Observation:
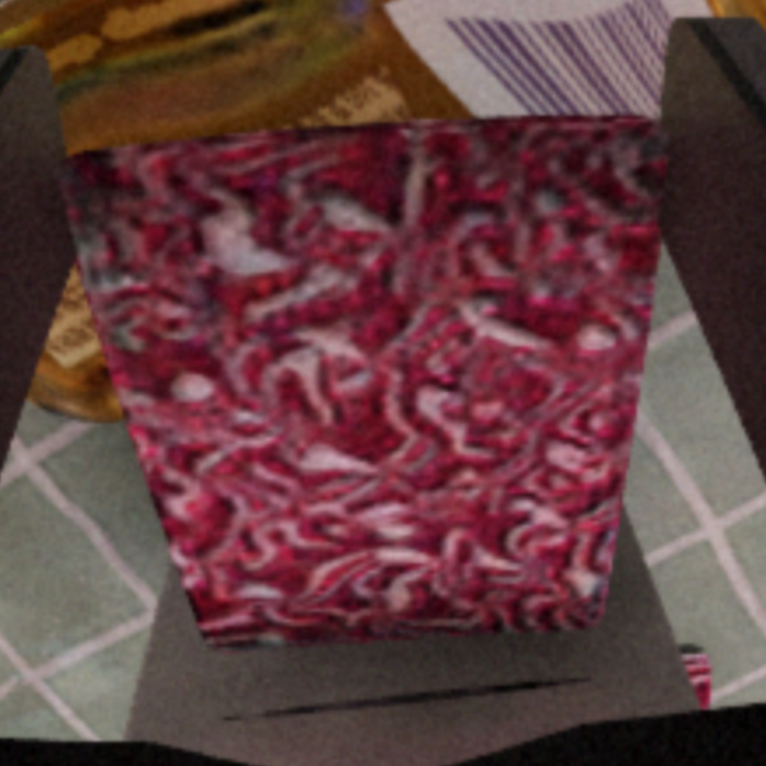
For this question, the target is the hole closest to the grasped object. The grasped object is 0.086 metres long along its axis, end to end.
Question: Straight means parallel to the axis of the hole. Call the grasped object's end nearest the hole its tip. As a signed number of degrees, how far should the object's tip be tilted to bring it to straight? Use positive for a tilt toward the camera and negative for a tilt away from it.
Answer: +20.7°

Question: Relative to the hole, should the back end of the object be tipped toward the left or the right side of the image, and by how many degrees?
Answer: Toward the left side, 1.7 degrees
